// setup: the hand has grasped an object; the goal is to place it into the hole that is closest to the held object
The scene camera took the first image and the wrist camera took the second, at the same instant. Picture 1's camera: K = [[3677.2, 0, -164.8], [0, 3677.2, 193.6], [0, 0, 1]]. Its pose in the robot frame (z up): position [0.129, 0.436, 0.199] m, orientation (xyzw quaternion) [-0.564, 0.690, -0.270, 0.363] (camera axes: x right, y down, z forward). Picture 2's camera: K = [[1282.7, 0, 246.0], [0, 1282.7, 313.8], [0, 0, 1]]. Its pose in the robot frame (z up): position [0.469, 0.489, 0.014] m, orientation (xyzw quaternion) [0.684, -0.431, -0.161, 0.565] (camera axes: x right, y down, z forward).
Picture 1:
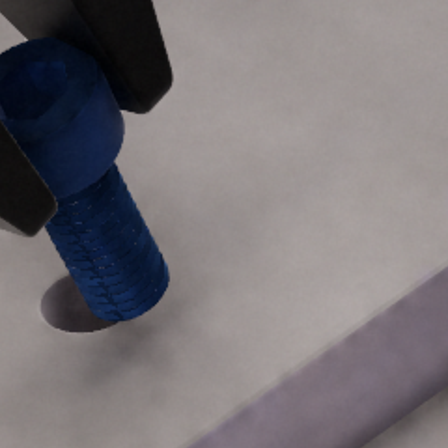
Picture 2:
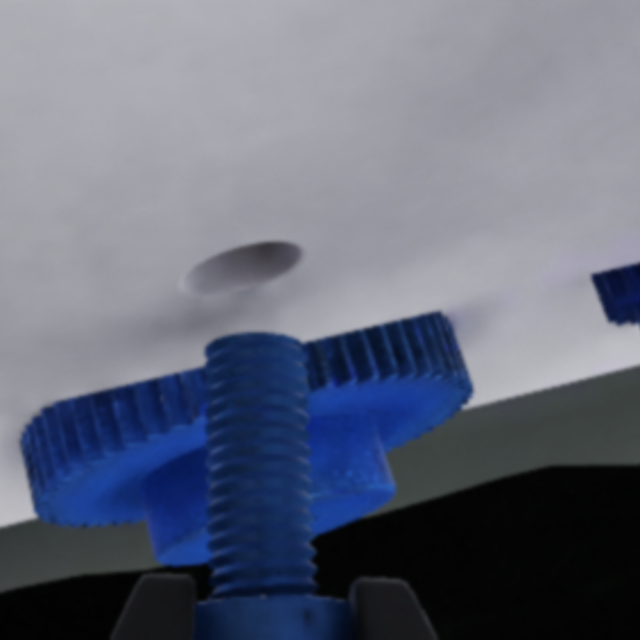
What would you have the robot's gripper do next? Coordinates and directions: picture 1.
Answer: Tilt the object's back end 11° to the right and 8° away from the viewer, pivoting on its leading end. Move the object 3.9 mm to the left and 5.0 mm away from the viewer. Then guide it straight in.
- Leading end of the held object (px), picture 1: (129, 289)
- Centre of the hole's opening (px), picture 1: (88, 299)
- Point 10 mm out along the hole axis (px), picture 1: (71, 217)
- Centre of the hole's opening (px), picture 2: (242, 271)
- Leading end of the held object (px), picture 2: (255, 348)
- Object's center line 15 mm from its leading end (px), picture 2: (262, 537)
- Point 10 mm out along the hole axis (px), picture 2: (278, 394)
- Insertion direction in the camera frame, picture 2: [-0.27, -0.91, 0.31]
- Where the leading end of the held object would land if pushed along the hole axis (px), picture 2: (241, 299)
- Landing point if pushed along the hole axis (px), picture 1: (136, 324)
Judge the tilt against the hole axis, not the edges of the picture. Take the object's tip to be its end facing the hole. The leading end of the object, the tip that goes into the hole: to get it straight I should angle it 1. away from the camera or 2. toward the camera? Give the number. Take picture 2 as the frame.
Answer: 2
